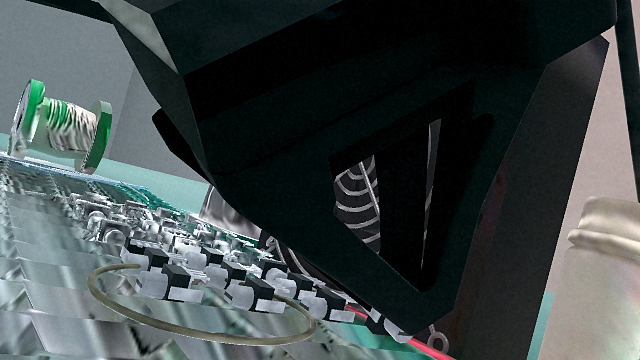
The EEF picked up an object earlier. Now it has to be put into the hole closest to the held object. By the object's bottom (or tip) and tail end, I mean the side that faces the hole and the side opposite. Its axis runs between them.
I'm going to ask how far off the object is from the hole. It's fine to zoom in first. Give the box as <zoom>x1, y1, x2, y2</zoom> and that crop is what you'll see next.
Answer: <zoom>290, 140, 510, 360</zoom>
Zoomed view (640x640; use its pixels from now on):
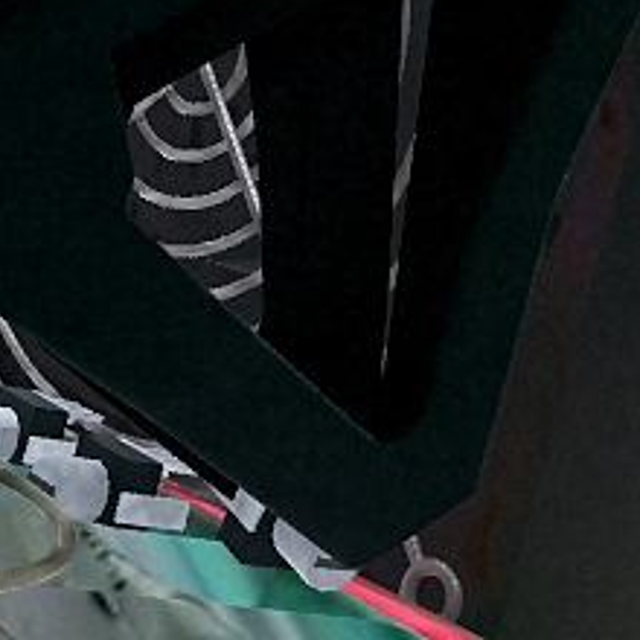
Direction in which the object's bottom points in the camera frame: [-0.37, 0.91, 0.20]
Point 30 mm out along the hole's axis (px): (320, 262)
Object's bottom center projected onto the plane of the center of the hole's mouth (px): (262, 576)
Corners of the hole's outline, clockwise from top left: (84, 527), (274, 551), (392, 622), (190, 601)
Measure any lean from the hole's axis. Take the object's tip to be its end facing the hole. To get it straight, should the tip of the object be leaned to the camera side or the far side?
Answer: Lean it 12° to the camera side.
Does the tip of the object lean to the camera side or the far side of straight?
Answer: It leans to the far side, by 12°.
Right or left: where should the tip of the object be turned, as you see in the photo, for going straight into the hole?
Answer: right
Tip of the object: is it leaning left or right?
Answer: Left.
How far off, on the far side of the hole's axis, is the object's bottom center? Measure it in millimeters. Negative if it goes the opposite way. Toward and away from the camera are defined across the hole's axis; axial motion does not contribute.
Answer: 2.5
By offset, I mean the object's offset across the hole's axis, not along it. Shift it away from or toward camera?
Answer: Toward
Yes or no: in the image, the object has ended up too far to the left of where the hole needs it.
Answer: No
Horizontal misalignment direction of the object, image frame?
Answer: right
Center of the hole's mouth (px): (236, 574)
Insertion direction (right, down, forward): [-0.26, 0.96, -0.02]
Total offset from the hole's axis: 3.5 mm
